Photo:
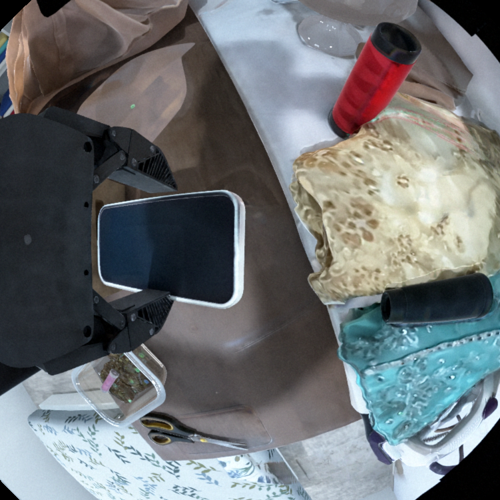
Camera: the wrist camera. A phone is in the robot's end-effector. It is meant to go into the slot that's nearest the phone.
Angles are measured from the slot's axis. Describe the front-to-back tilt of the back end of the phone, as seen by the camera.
Leaning toward the camera

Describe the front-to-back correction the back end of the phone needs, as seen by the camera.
Leaning away from the camera

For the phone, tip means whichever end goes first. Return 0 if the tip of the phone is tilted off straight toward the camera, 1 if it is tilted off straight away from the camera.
1

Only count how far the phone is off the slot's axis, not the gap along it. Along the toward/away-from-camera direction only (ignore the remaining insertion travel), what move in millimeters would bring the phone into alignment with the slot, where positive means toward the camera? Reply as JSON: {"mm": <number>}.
{"mm": -8.3}

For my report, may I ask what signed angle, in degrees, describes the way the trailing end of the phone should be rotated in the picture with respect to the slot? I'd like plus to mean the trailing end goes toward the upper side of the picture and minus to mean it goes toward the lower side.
+5°

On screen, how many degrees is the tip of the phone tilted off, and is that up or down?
5°, up

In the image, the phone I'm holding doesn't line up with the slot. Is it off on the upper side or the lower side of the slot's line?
lower
